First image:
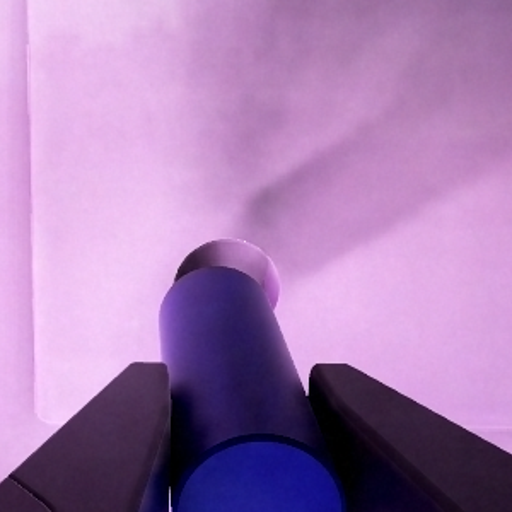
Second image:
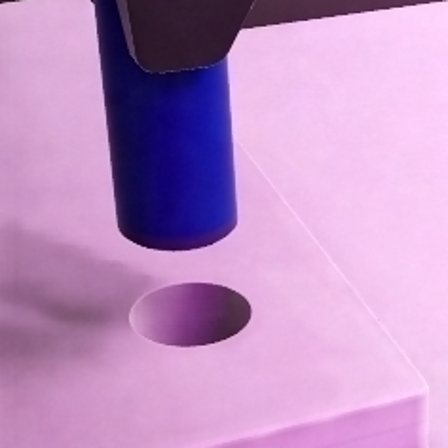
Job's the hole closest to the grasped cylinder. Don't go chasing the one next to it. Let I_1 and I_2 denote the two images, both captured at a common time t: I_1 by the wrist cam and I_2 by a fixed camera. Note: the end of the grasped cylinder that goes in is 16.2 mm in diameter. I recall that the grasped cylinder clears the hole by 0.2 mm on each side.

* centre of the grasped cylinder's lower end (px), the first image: (215, 318)
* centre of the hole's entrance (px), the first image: (226, 289)
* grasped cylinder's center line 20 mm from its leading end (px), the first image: (227, 380)
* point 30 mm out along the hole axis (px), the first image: (245, 371)
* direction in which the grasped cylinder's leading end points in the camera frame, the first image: [-0.01, -0.27, 0.96]
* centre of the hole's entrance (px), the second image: (190, 312)
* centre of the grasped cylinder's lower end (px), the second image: (178, 223)
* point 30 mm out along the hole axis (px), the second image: (178, 124)
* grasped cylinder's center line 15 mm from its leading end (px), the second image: (170, 124)
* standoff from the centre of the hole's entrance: 16.9 mm
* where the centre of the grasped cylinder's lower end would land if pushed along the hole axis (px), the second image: (185, 326)
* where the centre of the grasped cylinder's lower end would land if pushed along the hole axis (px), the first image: (207, 278)
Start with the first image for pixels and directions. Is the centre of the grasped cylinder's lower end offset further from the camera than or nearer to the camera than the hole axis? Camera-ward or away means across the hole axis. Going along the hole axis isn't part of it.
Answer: nearer
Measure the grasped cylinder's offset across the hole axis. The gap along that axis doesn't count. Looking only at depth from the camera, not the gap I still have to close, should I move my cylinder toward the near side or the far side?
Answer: Toward the far side.
